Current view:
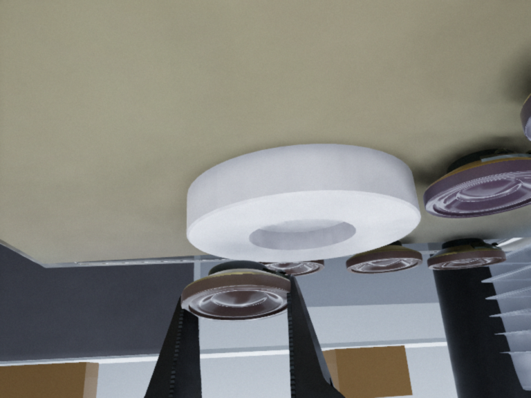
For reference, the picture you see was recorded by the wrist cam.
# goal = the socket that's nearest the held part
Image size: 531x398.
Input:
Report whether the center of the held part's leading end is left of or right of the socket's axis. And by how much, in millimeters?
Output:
left, 20 mm

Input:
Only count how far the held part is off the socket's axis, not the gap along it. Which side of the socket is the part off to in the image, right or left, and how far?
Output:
Left, 20 mm

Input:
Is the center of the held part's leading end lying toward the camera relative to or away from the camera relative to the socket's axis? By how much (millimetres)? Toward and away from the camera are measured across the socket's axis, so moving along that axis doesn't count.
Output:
toward, 1 mm

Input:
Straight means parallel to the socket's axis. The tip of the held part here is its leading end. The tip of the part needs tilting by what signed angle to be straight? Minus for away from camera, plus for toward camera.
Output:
+10°

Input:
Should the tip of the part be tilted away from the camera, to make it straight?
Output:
No

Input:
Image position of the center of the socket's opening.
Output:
[302, 236]

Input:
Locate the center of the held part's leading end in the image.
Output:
[239, 271]

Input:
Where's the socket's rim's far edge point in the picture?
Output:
[299, 249]

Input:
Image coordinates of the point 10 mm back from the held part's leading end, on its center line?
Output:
[240, 304]

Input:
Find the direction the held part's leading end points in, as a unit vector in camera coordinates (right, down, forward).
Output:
[-0.06, -0.85, 0.52]

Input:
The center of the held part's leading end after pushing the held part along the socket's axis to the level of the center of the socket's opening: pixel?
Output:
[238, 238]

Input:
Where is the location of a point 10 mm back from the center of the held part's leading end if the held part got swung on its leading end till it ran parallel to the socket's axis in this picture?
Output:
[240, 305]

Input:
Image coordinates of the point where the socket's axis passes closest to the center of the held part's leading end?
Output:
[304, 268]

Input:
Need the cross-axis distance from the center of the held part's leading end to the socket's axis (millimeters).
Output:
20 mm
